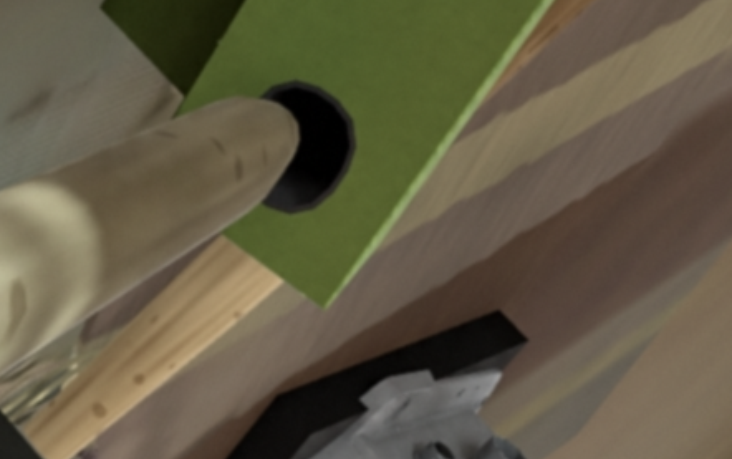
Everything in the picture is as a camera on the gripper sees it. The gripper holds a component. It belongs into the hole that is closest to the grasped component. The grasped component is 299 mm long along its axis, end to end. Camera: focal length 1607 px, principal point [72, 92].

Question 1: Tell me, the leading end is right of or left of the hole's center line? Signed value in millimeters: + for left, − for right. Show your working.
Leading end at [259, 141], hole at [292, 147]
Gap along the axis ≈ 3.7 mm
Pushed straight in, it lands at [266, 136]
Its miss has a component of 26.7 px left
Scale that way ≈ 5.31 px/mm
Offset = 26.7 / 5.31 = 5.0 mm
So: 5.0

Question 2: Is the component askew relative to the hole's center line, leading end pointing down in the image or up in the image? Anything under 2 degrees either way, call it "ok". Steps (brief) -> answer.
Leading end at [259, 141]
50 mm back along its center line: [176, 188]
If it were straight, that would be at [151, 229]
The difference has a component of 43.5 px up in the image
At about 6.22 px/mm, that's 43.5 / 6.22 = 7.0 mm
Its back end leans asin(7.0 / 50) = 8° that way, so its leading end points down in the image
So: down

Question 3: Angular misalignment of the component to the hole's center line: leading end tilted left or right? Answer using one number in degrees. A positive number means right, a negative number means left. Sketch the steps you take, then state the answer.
Leading end at [259, 141]
50 mm back along its center line: [176, 188]
If it were straight, that would be at [151, 229]
The difference has a component of 23.7 px right
At about 6.16 px/mm, that's 23.7 / 6.16 = 3.8 mm
Its back end leans asin(3.8 / 50) = 4° that way, so its leading end points left
So: -4

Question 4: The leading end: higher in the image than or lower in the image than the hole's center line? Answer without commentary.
higher
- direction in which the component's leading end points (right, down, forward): [0.36, -0.11, 0.93]
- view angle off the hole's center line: 24 degrees
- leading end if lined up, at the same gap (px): [286, 153]
